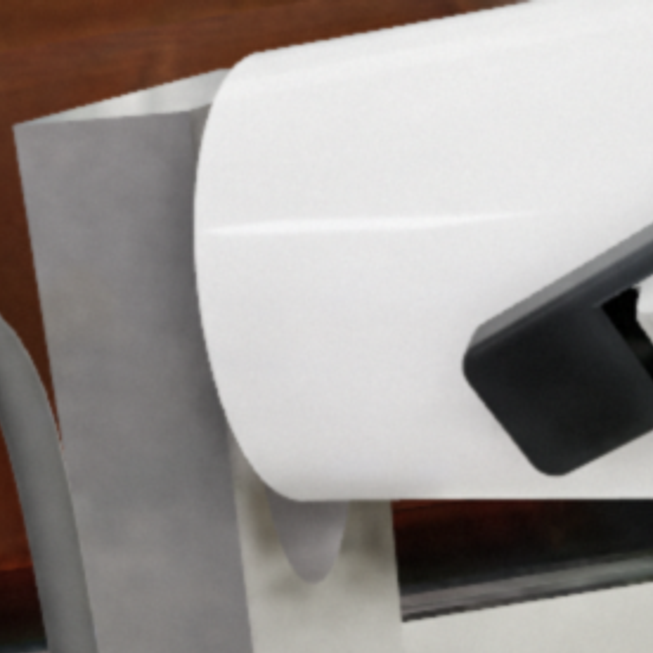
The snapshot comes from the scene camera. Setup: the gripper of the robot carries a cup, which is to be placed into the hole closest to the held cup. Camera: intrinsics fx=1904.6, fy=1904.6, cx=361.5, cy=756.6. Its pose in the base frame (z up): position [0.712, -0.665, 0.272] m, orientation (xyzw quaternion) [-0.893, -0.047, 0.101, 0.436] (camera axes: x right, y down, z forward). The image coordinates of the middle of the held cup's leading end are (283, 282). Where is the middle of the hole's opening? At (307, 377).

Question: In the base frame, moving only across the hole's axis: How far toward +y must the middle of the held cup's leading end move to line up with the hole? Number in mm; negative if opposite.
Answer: 26.8
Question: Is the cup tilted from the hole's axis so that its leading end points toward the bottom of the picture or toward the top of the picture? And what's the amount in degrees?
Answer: down, 1°
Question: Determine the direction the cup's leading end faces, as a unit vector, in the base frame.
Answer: [-0.99, 0.10, -0.08]
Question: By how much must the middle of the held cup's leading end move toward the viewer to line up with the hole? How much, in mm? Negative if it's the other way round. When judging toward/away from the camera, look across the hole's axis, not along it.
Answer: -36.6
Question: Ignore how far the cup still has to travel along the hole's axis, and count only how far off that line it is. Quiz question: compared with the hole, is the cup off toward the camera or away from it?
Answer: Toward it
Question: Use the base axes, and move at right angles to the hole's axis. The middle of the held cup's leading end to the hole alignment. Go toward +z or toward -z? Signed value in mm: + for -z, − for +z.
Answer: 29.1
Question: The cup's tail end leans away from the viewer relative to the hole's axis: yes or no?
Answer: no
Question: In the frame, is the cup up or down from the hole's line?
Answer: It's up from the line in the frame.
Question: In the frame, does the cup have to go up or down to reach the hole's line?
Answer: It has to go down in the frame.
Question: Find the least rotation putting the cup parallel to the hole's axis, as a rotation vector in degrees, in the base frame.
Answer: [0, 4, 6]
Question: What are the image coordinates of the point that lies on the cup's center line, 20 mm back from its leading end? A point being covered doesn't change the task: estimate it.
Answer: (409, 270)
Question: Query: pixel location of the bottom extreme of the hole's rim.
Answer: (319, 583)
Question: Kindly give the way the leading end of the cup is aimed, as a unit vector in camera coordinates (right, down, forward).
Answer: [-0.94, 0.00, 0.34]
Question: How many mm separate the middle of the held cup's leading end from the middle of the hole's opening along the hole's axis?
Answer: 6.3 mm
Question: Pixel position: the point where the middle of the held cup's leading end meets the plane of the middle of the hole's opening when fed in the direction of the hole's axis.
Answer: (243, 285)
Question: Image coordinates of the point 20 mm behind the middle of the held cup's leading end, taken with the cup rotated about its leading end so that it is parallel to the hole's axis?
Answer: (413, 274)
